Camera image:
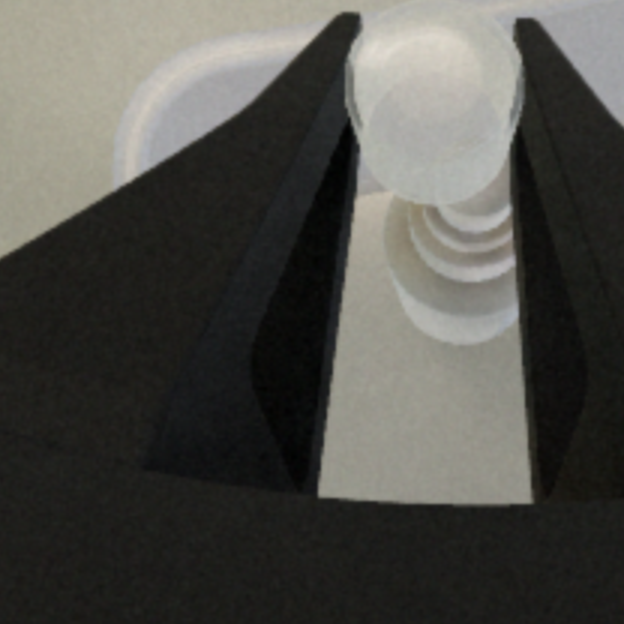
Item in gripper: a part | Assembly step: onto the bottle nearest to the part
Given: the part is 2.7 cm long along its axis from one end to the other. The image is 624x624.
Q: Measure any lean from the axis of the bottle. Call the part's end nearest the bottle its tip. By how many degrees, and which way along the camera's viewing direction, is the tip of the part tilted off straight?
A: 4° away from the camera

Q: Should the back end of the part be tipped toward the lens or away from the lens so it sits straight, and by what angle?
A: Away from the lens, 4°

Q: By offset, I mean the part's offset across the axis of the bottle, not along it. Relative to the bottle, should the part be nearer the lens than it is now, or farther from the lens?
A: Nearer

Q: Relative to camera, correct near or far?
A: Near

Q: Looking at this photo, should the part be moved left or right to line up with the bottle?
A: It should be moved right.

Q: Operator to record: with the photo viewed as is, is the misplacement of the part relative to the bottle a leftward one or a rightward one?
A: Leftward

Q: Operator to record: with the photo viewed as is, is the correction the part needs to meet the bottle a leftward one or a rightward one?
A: Rightward
